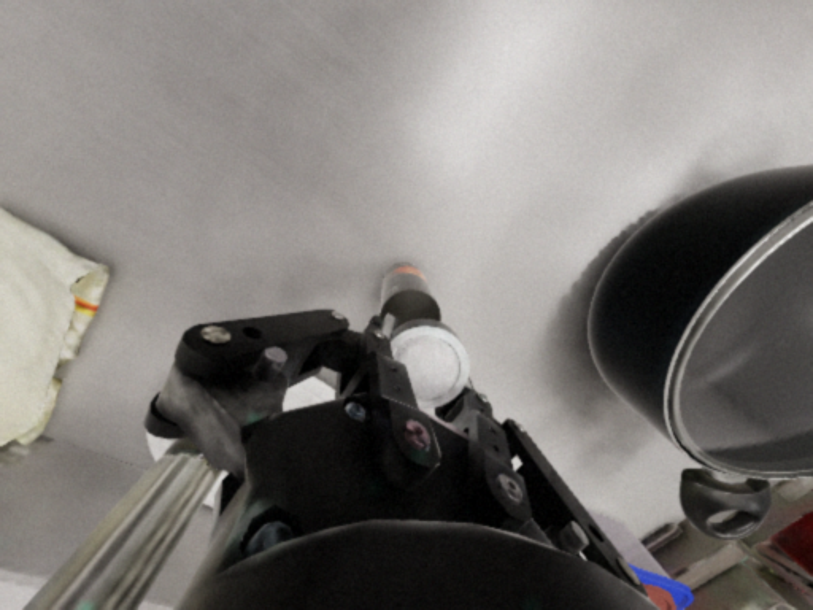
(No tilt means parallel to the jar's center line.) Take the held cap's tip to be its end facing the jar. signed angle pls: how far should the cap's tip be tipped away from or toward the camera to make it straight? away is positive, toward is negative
-8°

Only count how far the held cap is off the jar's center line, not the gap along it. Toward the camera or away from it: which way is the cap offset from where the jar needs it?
Away

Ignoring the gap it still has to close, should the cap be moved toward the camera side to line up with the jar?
Yes

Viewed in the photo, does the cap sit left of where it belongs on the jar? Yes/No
No

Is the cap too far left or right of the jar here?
right
